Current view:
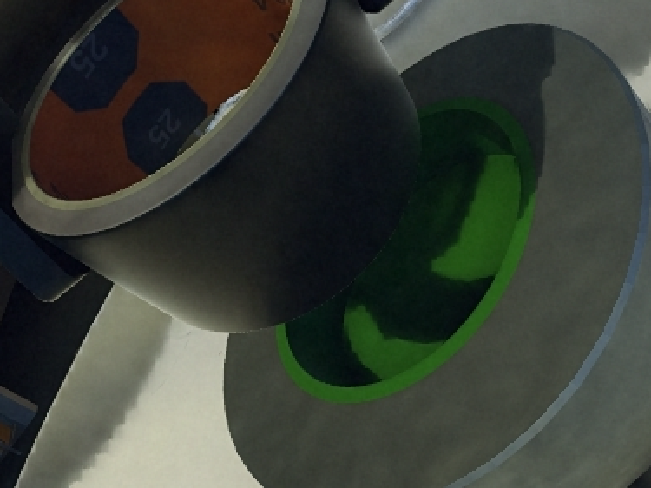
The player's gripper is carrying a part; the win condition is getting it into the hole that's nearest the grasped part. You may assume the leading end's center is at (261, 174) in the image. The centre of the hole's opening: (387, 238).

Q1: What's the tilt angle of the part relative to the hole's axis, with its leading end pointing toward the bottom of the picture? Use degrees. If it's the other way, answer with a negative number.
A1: 8
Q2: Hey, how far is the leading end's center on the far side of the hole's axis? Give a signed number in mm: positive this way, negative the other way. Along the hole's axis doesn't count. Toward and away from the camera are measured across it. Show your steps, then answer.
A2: Leading end at (261, 174), hole at (387, 238)
Gap along the axis ≈ 25.8 mm
Pushed straight in, it lands at (387, 258)
Its miss has a component of 11.4 px nearer to the camera
Scale that way ≈ 3.55 px/mm
Offset = 11.4 / 3.55 = 3.2 mm
Final answer: -3.2
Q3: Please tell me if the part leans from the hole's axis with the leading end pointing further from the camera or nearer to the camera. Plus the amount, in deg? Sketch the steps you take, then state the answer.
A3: If it were straight, the part would be seen about 70° from end-on
It's seen about 47° from end-on
Its back end leans 70 - 47 = 23° nearer to the camera, so its leading end points further from the camera
Final answer: Further, 23°
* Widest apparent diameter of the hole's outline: 314 px
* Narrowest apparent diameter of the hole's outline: 183 px
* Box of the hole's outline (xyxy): [285, 110, 518, 386]
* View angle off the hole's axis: 55°
